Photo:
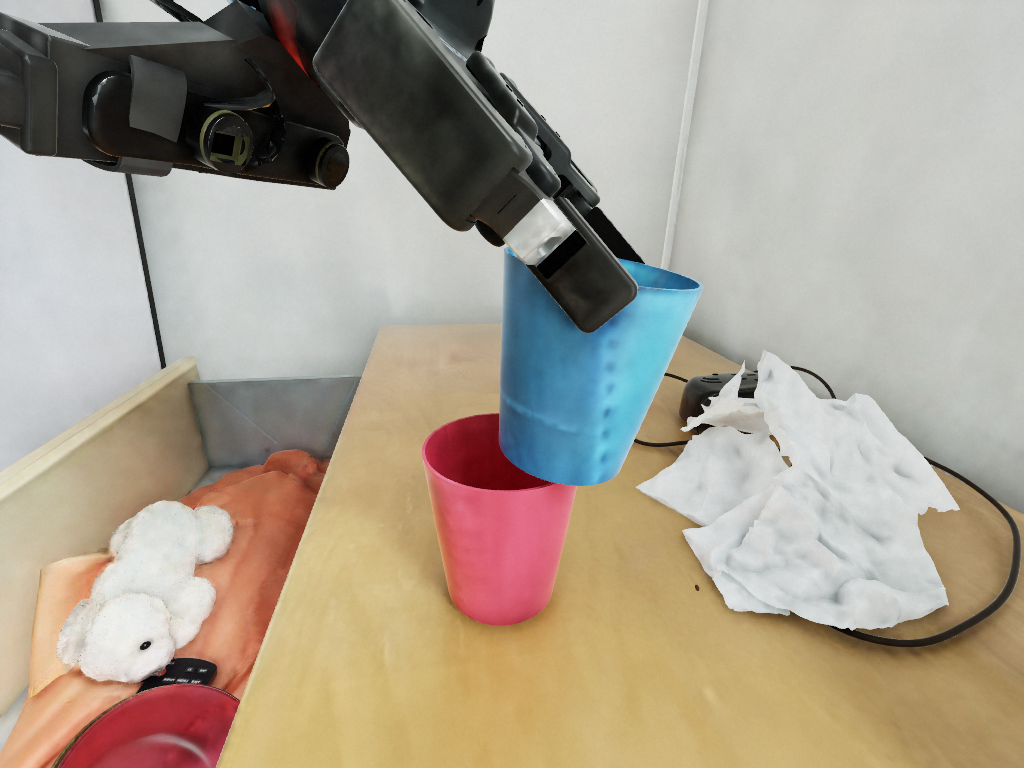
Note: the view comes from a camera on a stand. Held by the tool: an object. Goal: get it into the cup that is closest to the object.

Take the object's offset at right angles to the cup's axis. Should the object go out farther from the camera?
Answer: Yes
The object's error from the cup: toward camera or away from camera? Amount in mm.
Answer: Toward camera, 8.3 mm.
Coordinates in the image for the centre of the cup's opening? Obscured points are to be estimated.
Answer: (503, 446)
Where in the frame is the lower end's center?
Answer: (559, 449)
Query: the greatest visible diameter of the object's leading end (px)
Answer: 126 px
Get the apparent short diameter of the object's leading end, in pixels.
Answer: 62 px
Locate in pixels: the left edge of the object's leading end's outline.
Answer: (498, 439)
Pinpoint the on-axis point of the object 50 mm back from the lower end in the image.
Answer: (583, 346)
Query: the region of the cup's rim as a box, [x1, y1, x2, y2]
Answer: [425, 414, 580, 490]
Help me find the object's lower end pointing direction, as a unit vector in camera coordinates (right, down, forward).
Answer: [-0.16, 0.91, 0.38]
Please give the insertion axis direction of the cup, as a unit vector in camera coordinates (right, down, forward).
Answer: [-0.02, 0.93, 0.36]
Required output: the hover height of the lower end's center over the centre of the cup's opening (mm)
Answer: 4.2 mm
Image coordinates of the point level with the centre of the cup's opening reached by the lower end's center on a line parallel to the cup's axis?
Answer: (559, 457)
